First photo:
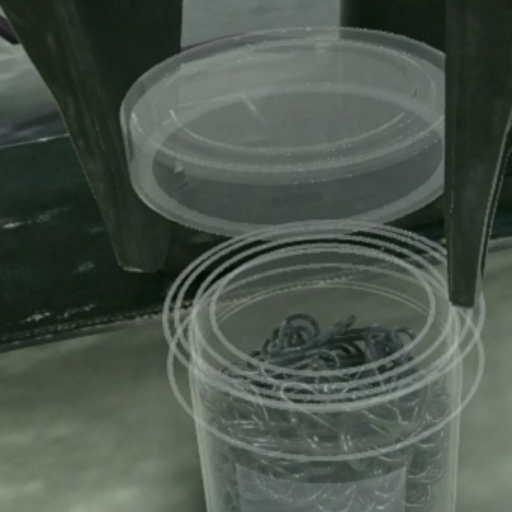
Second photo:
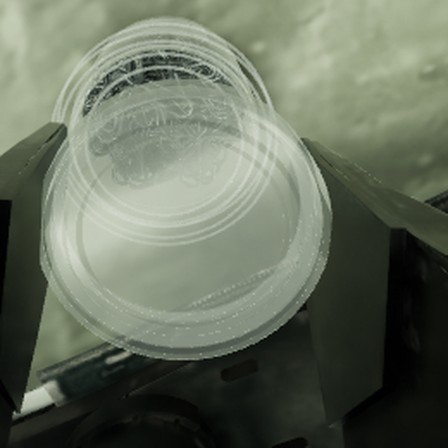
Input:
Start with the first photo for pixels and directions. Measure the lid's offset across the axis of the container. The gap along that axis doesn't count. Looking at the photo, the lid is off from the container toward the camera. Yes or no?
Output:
No

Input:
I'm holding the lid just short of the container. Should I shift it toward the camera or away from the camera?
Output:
I should shift it toward the camera.

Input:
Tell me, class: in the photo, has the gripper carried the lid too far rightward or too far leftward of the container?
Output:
It has carried it too far leftward.

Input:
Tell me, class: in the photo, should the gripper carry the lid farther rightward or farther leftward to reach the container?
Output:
It should carry it farther rightward.

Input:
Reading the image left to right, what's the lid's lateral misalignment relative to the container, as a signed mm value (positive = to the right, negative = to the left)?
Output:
-3.1 mm
